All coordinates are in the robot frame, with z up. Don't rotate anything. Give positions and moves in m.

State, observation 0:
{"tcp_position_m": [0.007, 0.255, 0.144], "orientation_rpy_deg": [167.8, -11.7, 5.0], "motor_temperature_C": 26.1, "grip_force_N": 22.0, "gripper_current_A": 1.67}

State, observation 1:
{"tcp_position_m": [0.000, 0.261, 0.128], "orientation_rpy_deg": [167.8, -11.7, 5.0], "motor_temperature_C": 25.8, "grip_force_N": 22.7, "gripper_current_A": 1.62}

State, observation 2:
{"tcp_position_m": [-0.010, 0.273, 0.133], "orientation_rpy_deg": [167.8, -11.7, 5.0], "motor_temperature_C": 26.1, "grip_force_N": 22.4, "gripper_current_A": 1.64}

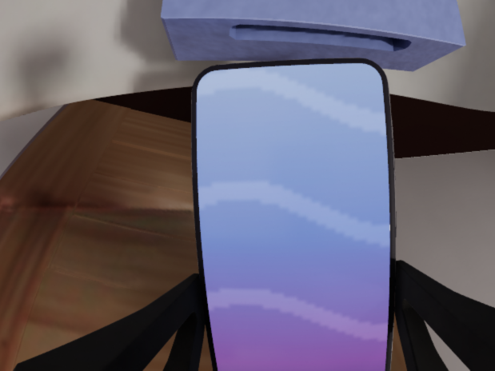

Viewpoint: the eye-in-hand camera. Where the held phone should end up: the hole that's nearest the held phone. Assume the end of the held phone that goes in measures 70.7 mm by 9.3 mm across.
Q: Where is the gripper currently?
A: [-0.010, 0.273, 0.133]
